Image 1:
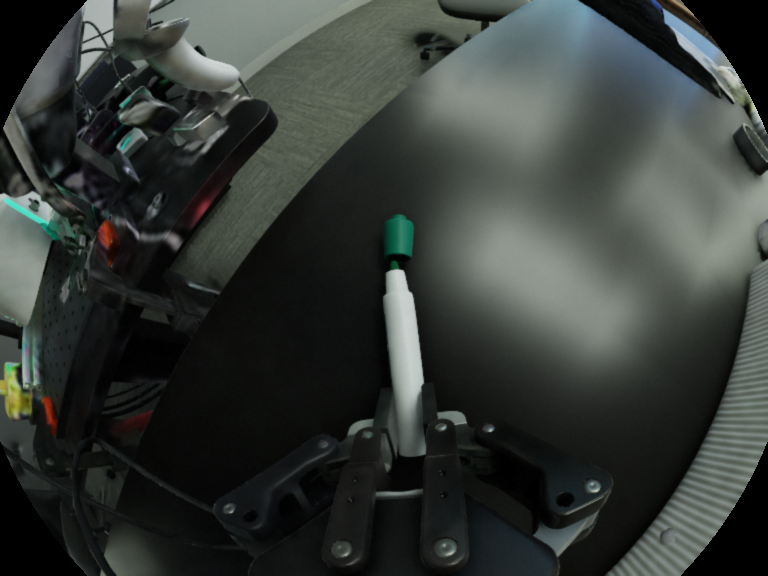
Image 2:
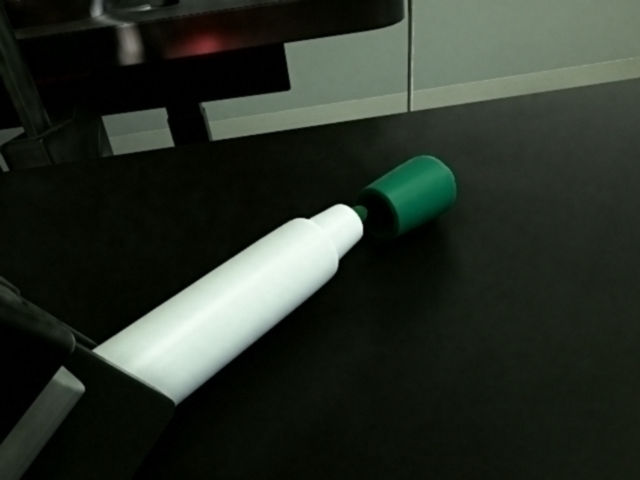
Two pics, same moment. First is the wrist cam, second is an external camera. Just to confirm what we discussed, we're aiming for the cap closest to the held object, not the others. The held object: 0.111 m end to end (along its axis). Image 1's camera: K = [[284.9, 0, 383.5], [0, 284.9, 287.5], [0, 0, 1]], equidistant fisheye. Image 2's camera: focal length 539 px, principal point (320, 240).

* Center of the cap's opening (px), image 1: (397, 258)
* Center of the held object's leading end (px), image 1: (393, 261)
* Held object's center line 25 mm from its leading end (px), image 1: (398, 302)
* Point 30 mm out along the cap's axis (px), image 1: (395, 307)
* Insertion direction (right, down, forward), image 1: [0.06, -0.97, 0.25]
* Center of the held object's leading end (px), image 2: (363, 210)
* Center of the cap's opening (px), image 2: (376, 215)
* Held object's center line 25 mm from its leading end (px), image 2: (301, 256)
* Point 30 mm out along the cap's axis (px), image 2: (288, 264)
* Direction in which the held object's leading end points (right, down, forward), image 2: [0.65, -0.47, 0.60]
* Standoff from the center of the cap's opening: 2.6 mm
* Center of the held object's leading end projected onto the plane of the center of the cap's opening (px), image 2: (369, 207)
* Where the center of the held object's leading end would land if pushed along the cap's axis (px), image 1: (393, 257)
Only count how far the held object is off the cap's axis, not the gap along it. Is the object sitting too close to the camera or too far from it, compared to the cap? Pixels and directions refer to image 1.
Too close
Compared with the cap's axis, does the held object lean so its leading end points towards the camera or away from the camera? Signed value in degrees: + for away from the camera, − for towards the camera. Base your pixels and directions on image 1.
2
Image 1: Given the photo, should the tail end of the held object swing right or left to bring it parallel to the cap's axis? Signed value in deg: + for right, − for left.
-9
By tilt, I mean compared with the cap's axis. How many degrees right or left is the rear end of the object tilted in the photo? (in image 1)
9° right.
